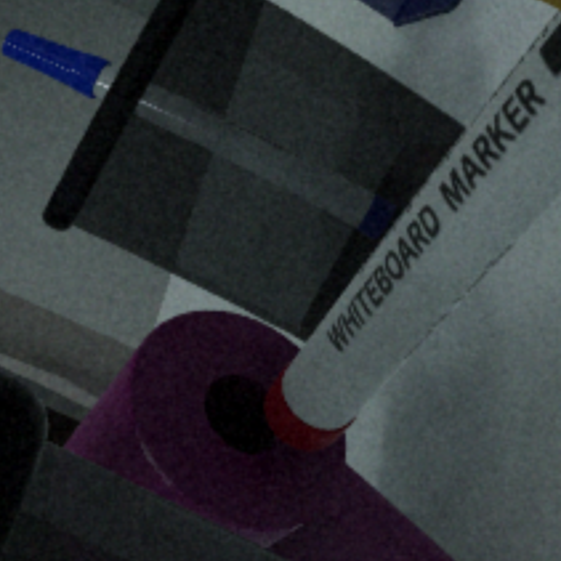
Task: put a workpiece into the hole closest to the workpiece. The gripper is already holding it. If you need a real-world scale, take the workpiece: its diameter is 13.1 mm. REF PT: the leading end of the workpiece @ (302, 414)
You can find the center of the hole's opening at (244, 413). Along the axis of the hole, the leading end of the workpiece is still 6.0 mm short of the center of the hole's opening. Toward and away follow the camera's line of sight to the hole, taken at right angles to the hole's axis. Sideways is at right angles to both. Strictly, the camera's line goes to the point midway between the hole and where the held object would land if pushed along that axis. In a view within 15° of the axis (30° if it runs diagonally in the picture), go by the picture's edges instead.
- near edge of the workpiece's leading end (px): (277, 438)
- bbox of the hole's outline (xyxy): [205, 374, 282, 453]
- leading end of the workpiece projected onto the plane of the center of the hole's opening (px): (283, 430)
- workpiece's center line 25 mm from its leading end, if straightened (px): (397, 335)
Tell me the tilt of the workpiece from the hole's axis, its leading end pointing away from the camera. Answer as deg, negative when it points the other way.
+8
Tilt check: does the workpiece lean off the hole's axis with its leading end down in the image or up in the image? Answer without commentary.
down
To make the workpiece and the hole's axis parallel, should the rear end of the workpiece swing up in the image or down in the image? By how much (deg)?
6° down
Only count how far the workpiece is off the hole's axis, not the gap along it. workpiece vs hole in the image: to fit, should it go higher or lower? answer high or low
high
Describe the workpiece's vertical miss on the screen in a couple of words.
Too far down
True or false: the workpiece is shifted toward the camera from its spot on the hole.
False
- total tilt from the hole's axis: 10°
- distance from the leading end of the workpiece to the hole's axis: 7.1 mm
